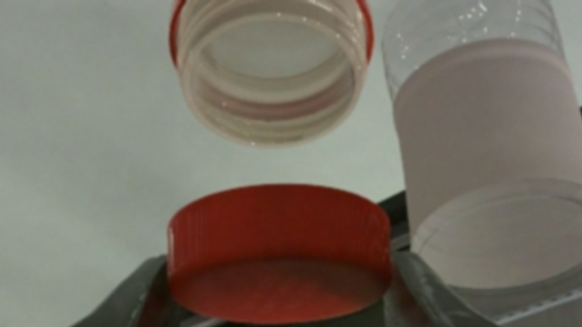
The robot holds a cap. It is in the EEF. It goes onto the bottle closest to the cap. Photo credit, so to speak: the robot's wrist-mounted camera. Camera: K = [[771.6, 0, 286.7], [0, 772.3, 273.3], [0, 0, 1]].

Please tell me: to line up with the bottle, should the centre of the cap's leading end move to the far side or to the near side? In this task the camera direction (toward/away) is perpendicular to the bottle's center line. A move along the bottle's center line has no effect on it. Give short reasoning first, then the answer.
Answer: Leading end at [278, 232], bottle at [272, 88]
Gap along the axis ≈ 26.4 mm
Pushed straight on, it lands at [276, 125]
Its miss has a component of 37.6 px to the far side
Scale that way ≈ 3.73 px/mm
Offset = 37.6 / 3.73 = 10.1 mm
=> near side
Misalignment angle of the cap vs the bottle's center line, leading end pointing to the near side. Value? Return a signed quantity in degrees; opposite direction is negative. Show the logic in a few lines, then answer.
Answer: Leading end at [278, 232]
10 mm back along its center line: [280, 284]
If it were straight, that would be at [279, 278]
The difference has a component of 7.1 px to the far side
At about 3.06 px/mm, that's 7.1 / 3.06 = 2.3 mm
Its back end leans asin(2.3 / 10) = 13° that way, so its leading end points to the near side
=> 13
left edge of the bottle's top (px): [180, 89]
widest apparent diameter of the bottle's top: 181 px
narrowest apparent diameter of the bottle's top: 135 px
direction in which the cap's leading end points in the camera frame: [-0.03, -0.94, 0.34]
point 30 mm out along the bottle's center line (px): [274, 214]
